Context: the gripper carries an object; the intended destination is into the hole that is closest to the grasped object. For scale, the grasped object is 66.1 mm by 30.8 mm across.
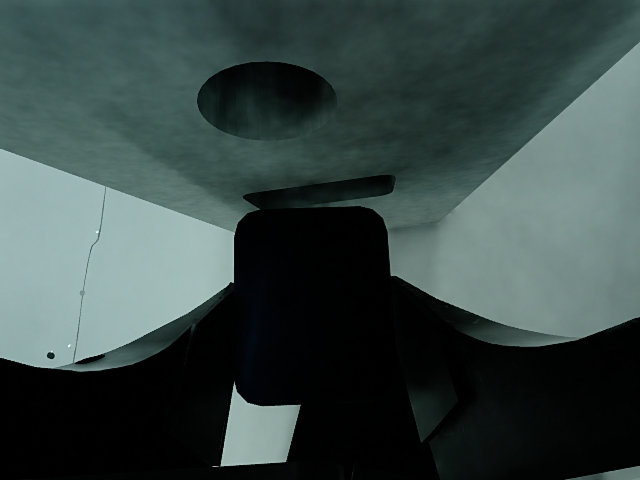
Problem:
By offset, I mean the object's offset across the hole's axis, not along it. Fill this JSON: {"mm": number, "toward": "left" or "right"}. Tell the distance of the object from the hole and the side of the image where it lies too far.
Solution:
{"mm": 5, "toward": "left"}
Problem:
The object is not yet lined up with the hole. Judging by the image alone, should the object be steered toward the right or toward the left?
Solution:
Toward the right
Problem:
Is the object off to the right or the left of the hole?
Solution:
It's off to the left.
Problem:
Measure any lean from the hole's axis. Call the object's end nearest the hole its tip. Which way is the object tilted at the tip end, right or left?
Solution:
Right
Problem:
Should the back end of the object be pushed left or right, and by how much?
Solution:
Right, 3.0°
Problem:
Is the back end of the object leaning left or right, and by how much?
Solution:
Left, 3.0°
